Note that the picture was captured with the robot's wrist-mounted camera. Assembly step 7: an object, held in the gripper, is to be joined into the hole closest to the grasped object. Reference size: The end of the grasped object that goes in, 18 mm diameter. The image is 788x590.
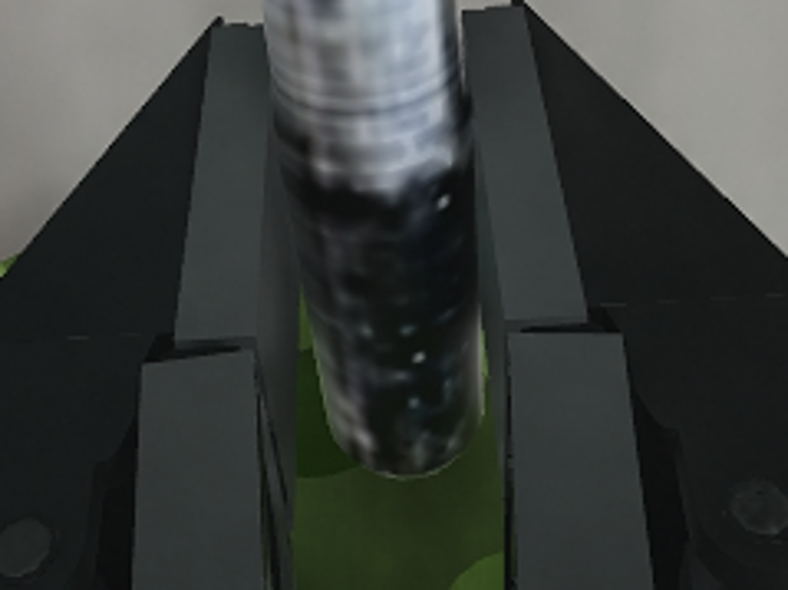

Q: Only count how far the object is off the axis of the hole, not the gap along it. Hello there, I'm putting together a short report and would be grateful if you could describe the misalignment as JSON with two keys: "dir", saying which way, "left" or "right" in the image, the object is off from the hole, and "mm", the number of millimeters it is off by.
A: {"dir": "right", "mm": 9.3}
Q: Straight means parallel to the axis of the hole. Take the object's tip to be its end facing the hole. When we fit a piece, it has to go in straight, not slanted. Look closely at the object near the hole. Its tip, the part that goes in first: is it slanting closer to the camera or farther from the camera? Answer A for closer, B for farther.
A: A
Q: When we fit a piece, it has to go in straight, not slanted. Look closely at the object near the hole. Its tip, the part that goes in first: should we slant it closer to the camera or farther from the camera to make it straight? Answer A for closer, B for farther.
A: B
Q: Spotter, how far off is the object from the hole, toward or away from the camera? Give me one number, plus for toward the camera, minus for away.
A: +7.6 mm
